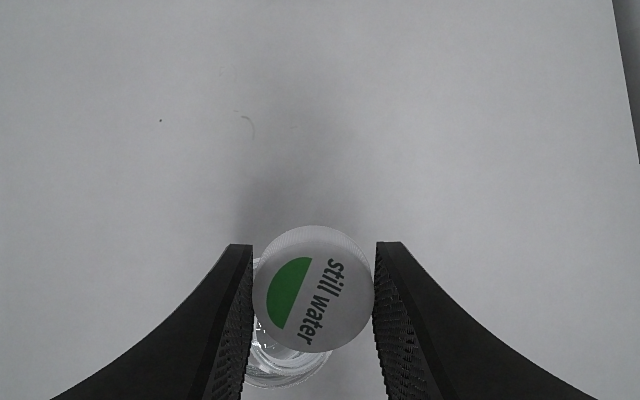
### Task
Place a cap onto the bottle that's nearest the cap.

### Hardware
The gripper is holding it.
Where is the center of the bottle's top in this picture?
(291, 329)
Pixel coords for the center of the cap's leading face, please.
(313, 280)
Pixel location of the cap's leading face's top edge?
(313, 225)
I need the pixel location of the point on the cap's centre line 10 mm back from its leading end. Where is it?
(313, 296)
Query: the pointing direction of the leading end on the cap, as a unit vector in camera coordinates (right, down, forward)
[-0.01, -0.25, 0.97]
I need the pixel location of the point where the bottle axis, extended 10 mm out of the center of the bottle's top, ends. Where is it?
(295, 331)
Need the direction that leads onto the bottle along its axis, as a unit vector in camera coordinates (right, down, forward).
[-0.17, 0.21, 0.96]
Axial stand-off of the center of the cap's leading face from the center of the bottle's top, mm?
Unclear when looking along the axis: about 8 to 24 mm. A side view would help.
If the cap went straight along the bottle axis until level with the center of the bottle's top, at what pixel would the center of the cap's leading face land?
(304, 282)
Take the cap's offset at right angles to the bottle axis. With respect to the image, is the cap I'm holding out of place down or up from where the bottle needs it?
up
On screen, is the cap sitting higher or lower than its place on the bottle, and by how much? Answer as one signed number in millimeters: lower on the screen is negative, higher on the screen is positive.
+14.2 mm
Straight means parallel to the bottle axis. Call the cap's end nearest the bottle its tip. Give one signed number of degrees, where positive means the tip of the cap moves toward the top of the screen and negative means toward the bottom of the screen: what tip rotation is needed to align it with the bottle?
-26.7
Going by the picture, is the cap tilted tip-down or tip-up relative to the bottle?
tip-up
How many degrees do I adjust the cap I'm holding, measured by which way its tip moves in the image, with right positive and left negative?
-8.1°
